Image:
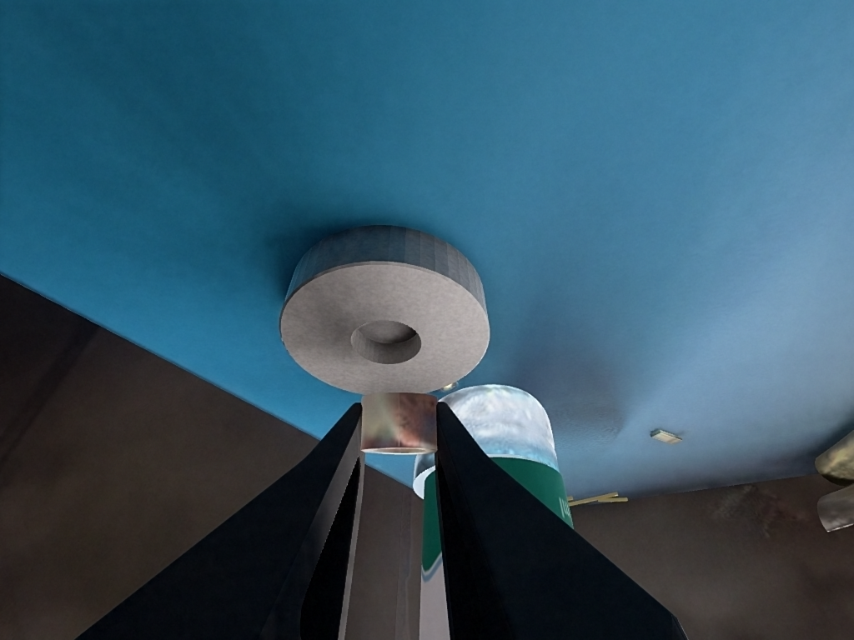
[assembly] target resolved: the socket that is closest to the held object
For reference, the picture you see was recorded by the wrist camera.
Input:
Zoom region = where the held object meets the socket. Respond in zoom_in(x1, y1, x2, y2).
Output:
zoom_in(290, 330, 500, 540)
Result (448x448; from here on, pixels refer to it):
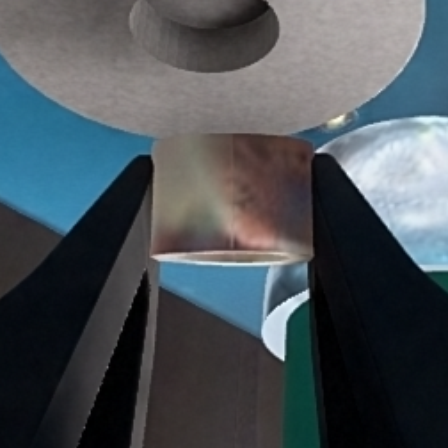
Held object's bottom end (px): [233, 145]
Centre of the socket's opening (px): [204, 29]
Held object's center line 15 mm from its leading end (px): [231, 262]
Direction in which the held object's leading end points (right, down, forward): [-0.01, -0.94, 0.34]
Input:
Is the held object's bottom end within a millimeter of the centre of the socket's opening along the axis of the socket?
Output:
No
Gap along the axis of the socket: 19.8 mm
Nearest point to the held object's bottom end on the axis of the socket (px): [195, 143]
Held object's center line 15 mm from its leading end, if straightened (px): [229, 252]
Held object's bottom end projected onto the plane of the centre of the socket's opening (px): [238, 32]
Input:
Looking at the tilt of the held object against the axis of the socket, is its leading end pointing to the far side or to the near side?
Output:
Near side
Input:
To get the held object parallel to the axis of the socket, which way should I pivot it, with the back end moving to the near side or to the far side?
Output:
Near side
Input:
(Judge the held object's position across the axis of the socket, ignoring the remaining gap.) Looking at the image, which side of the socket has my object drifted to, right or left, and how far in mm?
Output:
Right, 5.1 mm
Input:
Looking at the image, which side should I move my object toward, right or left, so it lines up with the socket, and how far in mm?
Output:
Left, 5.1 mm
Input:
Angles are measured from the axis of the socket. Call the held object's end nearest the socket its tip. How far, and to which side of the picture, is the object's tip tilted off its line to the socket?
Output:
2° to the left
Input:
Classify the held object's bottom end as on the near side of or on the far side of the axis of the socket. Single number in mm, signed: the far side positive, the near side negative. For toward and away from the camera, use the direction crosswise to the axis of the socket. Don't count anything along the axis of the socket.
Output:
0.4
